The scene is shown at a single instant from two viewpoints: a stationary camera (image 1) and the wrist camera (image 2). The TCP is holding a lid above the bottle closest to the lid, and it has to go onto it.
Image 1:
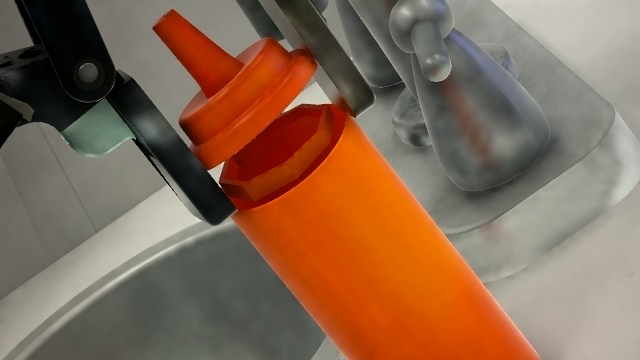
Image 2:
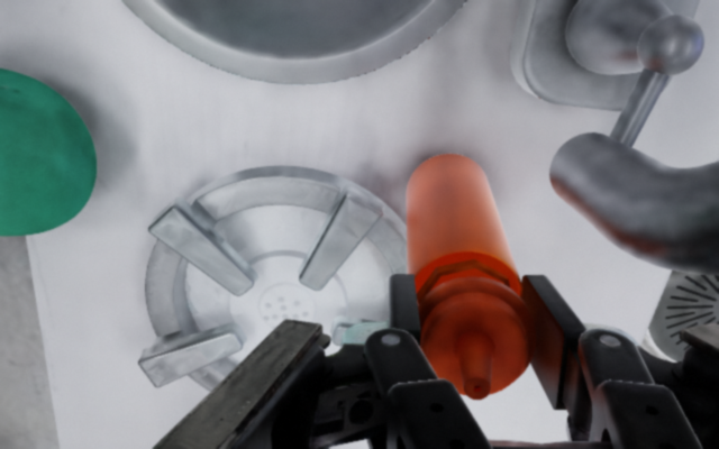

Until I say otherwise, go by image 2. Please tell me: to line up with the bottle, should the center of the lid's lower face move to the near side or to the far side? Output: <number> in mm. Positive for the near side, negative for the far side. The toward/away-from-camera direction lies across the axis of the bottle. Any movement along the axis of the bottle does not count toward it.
3.7

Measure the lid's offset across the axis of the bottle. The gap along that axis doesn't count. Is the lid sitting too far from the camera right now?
Yes

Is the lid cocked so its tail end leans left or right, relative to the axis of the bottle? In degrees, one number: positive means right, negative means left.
-1

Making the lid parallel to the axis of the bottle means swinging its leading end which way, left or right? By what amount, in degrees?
Left, 1°

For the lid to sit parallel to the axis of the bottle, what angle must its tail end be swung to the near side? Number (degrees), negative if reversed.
-13

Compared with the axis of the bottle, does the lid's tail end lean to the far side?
No
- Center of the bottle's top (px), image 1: (272, 144)
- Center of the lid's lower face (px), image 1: (260, 118)
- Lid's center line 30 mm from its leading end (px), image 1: (169, 15)
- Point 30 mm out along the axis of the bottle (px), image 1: (198, 38)
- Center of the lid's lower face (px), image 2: (471, 332)
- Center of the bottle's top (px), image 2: (465, 306)
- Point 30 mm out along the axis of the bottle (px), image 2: (485, 373)
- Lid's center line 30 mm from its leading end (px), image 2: (484, 385)
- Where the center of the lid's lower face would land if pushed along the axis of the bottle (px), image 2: (466, 316)
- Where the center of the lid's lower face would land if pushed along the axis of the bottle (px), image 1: (279, 146)

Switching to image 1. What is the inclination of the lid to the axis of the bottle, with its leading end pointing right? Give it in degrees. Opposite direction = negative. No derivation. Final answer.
6

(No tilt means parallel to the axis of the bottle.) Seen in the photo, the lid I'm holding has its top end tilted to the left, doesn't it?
Yes

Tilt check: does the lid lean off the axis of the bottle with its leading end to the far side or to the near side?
Near side
